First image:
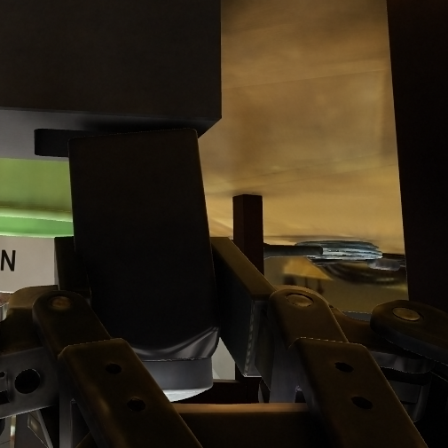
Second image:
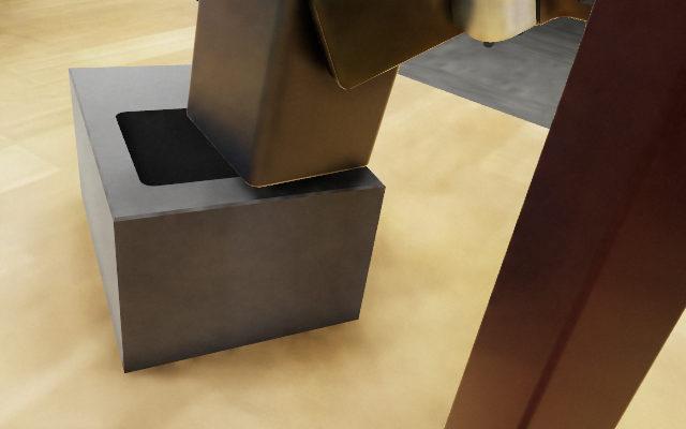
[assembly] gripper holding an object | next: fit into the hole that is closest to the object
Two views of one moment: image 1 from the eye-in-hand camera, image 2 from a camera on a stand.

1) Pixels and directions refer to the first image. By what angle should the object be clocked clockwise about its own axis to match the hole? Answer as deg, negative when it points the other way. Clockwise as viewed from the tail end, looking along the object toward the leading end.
+11
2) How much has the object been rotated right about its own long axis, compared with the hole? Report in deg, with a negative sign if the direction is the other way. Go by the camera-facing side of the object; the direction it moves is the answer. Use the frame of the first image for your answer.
-11
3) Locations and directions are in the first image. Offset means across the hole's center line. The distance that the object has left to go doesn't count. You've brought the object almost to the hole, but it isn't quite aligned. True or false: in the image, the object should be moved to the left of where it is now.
True
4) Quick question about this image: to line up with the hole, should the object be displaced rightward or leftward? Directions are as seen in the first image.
It should be displaced leftward.
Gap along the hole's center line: 4.2 mm
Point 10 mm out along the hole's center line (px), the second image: (205, 104)
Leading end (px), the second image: (277, 139)
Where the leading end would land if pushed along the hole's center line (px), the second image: (276, 153)
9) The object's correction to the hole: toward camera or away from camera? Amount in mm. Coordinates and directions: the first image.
Away from camera, 14.3 mm.
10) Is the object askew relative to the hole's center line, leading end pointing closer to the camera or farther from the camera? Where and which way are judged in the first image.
Farther
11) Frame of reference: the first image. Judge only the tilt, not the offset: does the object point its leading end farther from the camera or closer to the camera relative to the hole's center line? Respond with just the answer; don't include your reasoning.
Farther
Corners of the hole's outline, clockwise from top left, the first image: (33, 127), (165, 134), (141, 161), (34, 155)
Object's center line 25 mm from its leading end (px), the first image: (137, 231)
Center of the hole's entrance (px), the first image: (93, 146)
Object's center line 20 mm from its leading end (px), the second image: (292, 66)
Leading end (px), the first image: (132, 149)
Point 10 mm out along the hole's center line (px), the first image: (91, 175)
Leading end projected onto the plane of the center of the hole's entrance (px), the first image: (132, 136)
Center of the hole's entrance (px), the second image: (205, 140)
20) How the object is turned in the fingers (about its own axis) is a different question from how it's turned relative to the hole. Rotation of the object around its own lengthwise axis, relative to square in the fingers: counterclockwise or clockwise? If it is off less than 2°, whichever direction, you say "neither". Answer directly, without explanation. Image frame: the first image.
Counterclockwise
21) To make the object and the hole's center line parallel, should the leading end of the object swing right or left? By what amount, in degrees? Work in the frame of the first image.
5° right
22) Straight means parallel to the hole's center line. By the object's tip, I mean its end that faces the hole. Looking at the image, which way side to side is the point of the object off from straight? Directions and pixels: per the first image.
Left
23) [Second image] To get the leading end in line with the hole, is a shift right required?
No
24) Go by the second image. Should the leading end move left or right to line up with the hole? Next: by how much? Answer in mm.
18.3 mm left
